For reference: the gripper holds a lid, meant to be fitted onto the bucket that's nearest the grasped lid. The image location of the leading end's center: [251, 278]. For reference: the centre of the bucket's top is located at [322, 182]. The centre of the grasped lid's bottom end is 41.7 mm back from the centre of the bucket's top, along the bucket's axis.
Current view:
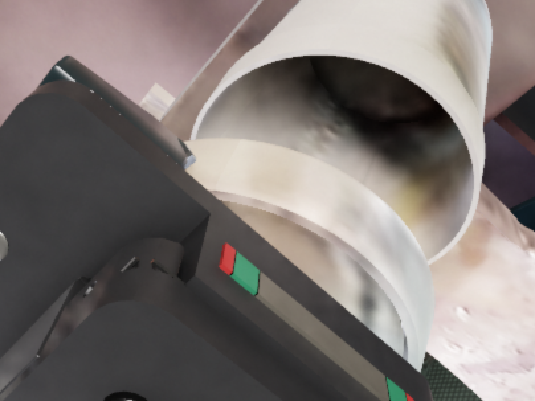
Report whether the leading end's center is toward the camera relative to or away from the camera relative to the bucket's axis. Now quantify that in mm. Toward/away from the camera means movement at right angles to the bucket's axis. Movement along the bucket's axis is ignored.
Away, 7.1 mm
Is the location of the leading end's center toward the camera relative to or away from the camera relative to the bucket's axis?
Away
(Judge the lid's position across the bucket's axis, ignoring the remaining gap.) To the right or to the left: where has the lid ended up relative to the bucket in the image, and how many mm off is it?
To the left, 8.4 mm
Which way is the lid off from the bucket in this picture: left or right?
left
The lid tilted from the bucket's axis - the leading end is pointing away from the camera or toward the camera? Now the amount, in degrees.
Toward, 1°
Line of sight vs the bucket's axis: 40°
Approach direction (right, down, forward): [0.34, -0.68, 0.65]
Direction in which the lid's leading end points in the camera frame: [0.34, -0.69, 0.64]
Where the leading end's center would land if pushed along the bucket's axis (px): [291, 188]
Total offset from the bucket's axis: 11.0 mm
